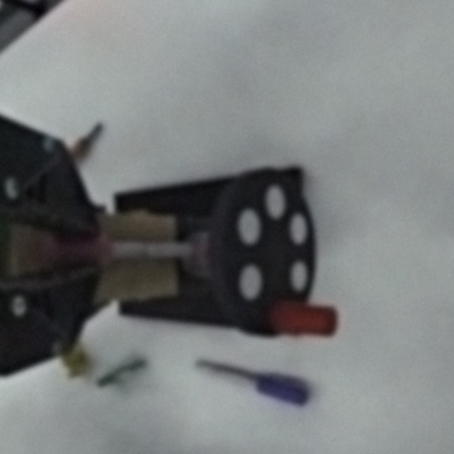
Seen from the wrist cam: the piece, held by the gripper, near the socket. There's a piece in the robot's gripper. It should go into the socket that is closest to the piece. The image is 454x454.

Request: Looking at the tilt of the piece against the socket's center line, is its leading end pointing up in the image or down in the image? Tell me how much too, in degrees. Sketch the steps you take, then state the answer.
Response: Leading end at (193,249)
50 mm back along its center line: (114,249)
If it were straight, that would be at (116,250)
The difference has a component of 1.1 px up in the image
At about 2.21 px/mm, that's 1.1 / 2.21 = 0.5 mm
Its back end leans asin(0.5 / 50) = 1° that way, so its leading end points down in the image
Answer: down, 1 deg
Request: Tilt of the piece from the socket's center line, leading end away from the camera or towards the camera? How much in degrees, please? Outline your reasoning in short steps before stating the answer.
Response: If it were straight, the piece would be seen about 44° from end-on
It's seen about 45° from end-on
Its back end leans 45 - 44 = 1° away from the camera, so its leading end points towards the camera
Answer: towards, 1 deg
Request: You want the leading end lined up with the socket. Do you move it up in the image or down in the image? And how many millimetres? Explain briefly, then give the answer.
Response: Leading end at (193,249), socket at (208,254)
Gap along the axis ≈ 9.4 mm
Pushed straight in, it lands at (205,249)
Its miss has a component of 5.4 px up in the image
Scale that way ≈ 1.8 px/mm
Offset = 5.4 / 1.8 = 3.0 mm
Answer: down, 3.0 mm
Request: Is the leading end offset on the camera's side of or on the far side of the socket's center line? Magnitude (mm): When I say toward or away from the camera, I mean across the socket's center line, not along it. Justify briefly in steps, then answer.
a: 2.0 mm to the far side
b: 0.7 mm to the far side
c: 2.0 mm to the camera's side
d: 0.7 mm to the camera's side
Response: Leading end at (193,249), socket at (208,254)
Gap along the axis ≈ 9.4 mm
Pushed straight in, it lands at (205,249)
Its miss has a component of 2.6 px away from the camera
Scale that way ≈ 1.33 px/mm
Offset = 2.6 / 1.33 = 2.0 mm
Answer: a
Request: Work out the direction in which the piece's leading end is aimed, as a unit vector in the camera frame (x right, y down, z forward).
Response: [0.62, -0.07, 0.78]
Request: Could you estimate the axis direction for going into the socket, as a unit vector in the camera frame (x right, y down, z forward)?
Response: [0.60, -0.08, 0.79]
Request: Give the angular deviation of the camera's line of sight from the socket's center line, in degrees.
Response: 42 deg
